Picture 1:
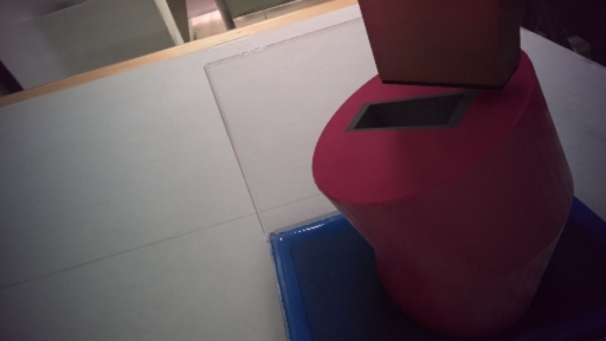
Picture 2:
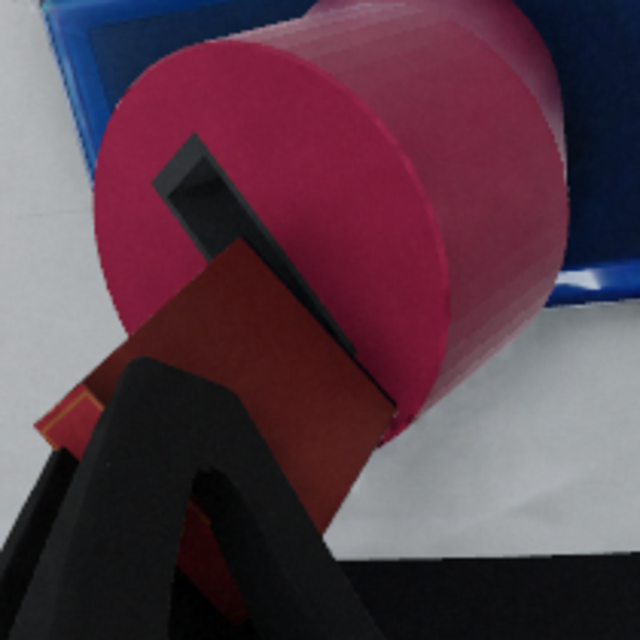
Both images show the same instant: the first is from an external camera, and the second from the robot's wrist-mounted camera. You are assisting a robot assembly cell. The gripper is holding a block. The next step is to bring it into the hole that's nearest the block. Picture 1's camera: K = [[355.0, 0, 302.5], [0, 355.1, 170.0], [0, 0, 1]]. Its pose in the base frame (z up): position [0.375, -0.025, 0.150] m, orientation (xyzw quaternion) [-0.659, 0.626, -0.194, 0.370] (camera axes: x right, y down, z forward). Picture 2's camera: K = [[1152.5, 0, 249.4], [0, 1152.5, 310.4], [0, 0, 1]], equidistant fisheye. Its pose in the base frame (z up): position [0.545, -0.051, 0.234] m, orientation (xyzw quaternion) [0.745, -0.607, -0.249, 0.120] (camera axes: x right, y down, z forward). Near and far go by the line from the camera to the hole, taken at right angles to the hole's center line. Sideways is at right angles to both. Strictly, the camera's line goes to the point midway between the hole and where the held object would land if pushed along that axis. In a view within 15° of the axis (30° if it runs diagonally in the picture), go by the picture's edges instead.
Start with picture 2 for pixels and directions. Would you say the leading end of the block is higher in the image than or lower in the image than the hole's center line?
lower
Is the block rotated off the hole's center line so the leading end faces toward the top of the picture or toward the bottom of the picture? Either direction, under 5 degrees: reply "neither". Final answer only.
up
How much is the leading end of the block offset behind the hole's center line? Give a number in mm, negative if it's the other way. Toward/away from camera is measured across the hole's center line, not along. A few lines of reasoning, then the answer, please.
Picture 2: leading end at [298, 339], hole at [249, 263]
Picture 1: leading end at [443, 76], hole at [402, 113]
Let g be the gap along the axis, d the offset away from picture 2's camera, and s the offset downward in picture 2
s ≈ 12.7 mm
In picture 2 it looks -1.4 mm out along the axis: 0.68 g + 0.73 d - 0.04 s = -1.4
In picture 1 it looks 2.3 mm out along the axis: 0.85 g - 0.29 d - 0.43 s = 2.3
Solving: g = 6.6 mm, d = -7.4 mm
=> -7.4
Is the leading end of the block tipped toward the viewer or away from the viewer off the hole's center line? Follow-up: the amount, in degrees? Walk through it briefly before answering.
Leading end at [298, 339]
10 mm back along its center line: [271, 372]
If it were straight, that would be at [254, 366]
The difference has a component of 10.0 px toward the viewer
At about 5.41 px/mm, that's 10.0 / 5.41 = 1.8 mm
Its rear end leans asin(1.8 / 10) = 10° that way, so its leading end points away from the viewer
=> away, 10 degrees
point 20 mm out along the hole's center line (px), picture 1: [367, 58]
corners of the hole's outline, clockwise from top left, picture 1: [369, 104], [463, 93], [446, 124], [353, 129]
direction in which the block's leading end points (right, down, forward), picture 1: [0.37, 0.72, 0.58]
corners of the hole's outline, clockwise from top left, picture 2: [204, 154], [338, 335], [294, 371], [167, 197]
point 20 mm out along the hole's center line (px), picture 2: [158, 310]
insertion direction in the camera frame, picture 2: [0.61, -0.34, 0.72]
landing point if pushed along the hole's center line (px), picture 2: [326, 322]
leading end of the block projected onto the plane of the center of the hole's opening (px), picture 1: [454, 95]
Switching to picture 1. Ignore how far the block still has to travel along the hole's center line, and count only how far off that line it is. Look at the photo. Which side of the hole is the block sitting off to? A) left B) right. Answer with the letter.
B
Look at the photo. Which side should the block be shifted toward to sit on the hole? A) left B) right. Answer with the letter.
A
